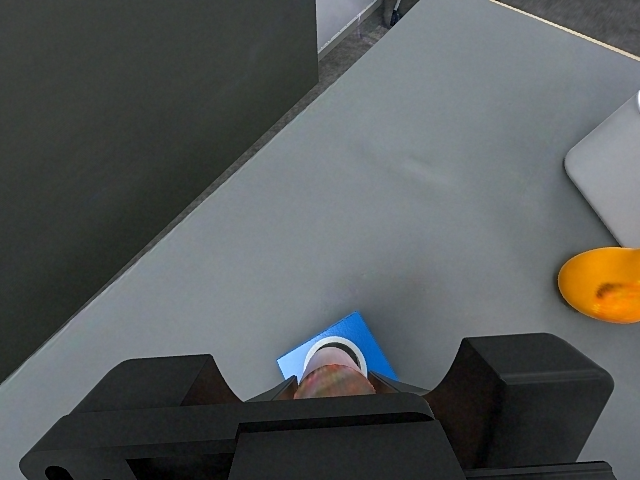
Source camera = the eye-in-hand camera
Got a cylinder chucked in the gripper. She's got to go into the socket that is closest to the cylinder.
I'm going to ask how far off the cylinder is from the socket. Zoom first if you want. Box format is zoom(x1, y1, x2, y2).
zoom(280, 320, 400, 440)
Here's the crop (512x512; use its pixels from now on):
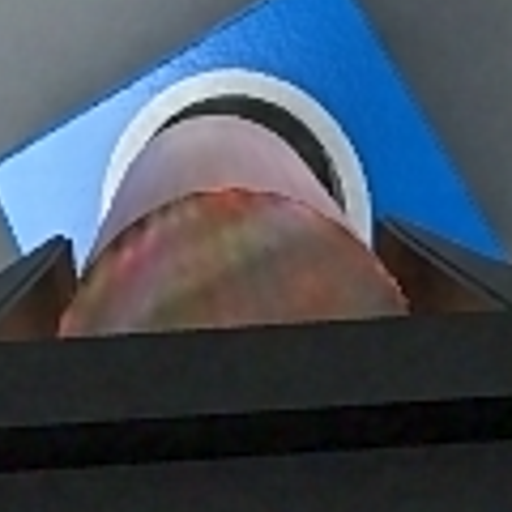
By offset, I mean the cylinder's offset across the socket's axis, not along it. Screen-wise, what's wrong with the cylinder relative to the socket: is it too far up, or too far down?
It's too far down on the screen.
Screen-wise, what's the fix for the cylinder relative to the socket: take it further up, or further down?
Take it further up on the screen.
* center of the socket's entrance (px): [235, 215]
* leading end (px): [218, 234]
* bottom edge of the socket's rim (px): [237, 344]
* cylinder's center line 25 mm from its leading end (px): [221, 263]
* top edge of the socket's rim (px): [233, 94]
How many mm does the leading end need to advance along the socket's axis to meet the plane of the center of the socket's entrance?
Unclear when looking along the axis: probably 0 to 7 mm. A look from the side would settle it.
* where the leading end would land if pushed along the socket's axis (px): [218, 232]
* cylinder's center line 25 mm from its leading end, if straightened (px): [220, 265]
